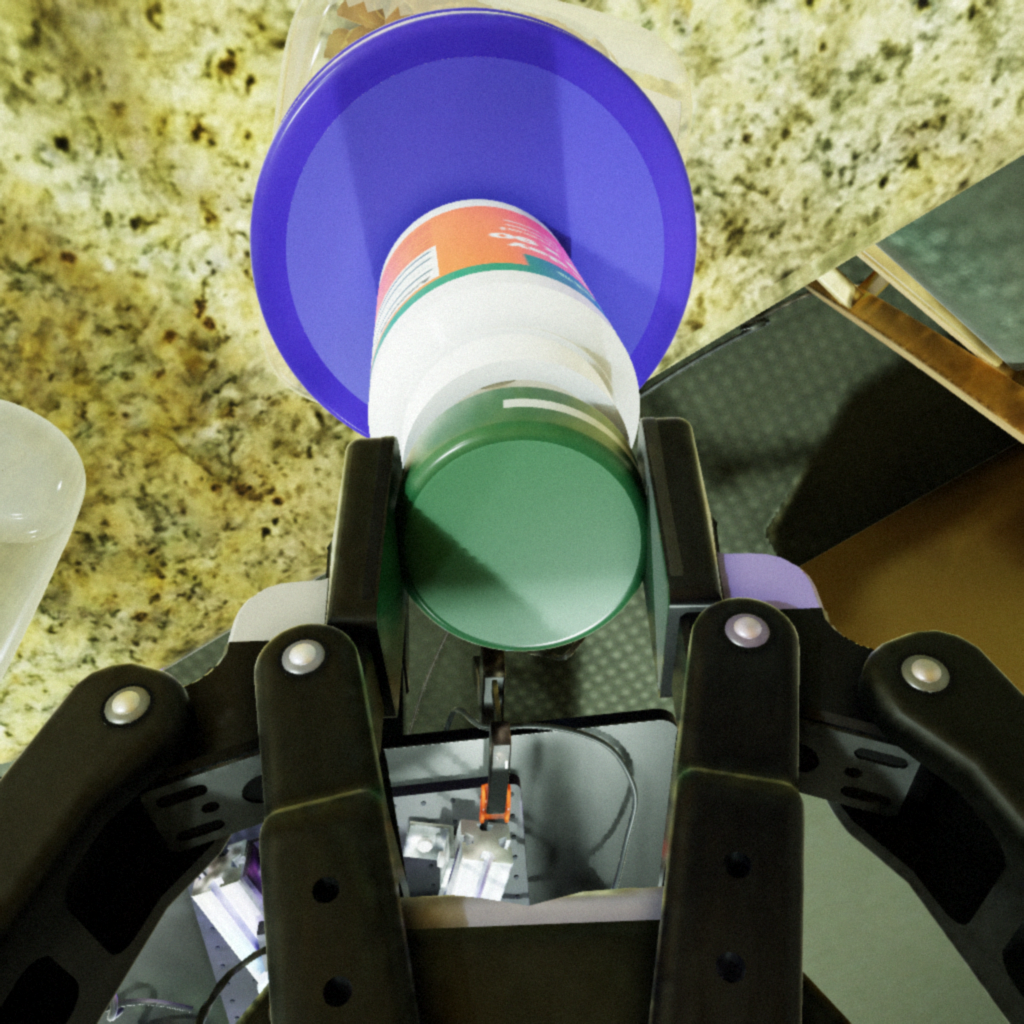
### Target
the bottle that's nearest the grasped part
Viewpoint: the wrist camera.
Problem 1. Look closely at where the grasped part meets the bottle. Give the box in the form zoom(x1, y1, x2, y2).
zoom(300, 240, 770, 710)
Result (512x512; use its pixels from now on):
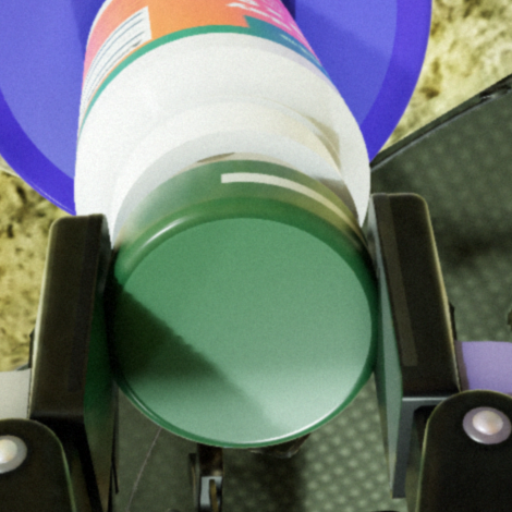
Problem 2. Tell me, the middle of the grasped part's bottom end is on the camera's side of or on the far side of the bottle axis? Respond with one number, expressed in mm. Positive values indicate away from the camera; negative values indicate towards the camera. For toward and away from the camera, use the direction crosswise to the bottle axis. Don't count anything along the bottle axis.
1.7
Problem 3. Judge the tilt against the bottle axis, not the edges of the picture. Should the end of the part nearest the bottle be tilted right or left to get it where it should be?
left
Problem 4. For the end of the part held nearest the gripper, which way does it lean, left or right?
left
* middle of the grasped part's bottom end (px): (240, 283)
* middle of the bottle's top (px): (237, 249)
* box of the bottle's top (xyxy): [113, 131, 361, 355]
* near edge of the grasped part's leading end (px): (212, 162)
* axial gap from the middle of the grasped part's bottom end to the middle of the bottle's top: 7.6 mm
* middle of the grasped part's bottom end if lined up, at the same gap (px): (242, 272)
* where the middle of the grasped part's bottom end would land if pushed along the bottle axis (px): (235, 260)
